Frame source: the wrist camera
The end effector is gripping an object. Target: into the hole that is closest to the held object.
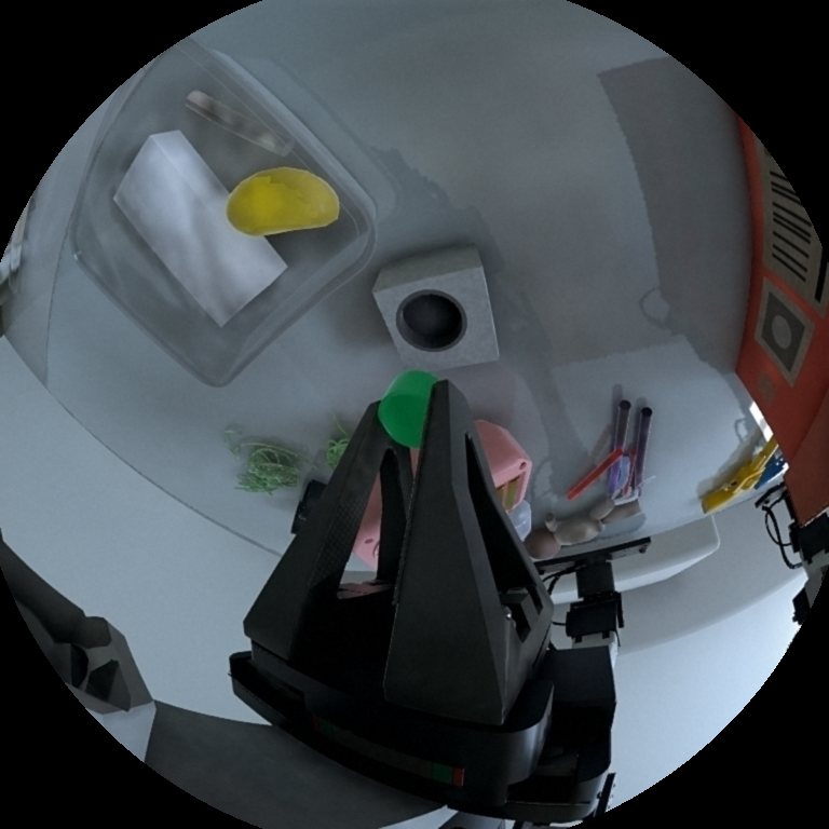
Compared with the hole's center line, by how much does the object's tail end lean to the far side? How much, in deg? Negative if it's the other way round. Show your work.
Leading end at (420, 398)
10 mm back along its center line: (412, 417)
If it were straight, that would be at (418, 422)
The difference has a component of 3.6 px to the near side
At about 2.1 px/mm, that's 3.6 / 2.1 = 1.7 mm
Its tail end leans asin(1.7 / 10) = 10° that way, so its leading end points to the far side
=> -10

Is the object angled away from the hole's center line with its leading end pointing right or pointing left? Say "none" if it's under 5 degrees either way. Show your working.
Leading end at (420, 398)
10 mm back along its center line: (412, 417)
If it were straight, that would be at (418, 422)
The difference has a component of 6.5 px left
At about 3.31 px/mm, that's 6.5 / 3.31 = 2.0 mm
Its tail end leans asin(2.0 / 10) = 12° that way, so its leading end points right
=> right

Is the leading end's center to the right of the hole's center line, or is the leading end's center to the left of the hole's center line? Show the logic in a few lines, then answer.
Leading end at (420, 398), hole at (431, 322)
Gap along the axis ≈ 27.8 mm
Pushed straight in, it lands at (424, 347)
Its miss has a component of 5.1 px left
Scale that way ≈ 2.64 px/mm
Offset = 5.1 / 2.64 = 1.9 mm
=> left

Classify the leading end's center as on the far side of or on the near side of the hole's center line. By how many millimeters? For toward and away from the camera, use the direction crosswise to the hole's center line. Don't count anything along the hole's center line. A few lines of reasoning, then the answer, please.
Leading end at (420, 398), hole at (431, 322)
Gap along the axis ≈ 27.8 mm
Pushed straight in, it lands at (424, 347)
Its miss has a component of 25.4 px to the far side
Scale that way ≈ 2.15 px/mm
Offset = 25.4 / 2.15 = 11.8 mm
=> far side, 11.8 mm

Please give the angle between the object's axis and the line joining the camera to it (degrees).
38 degrees
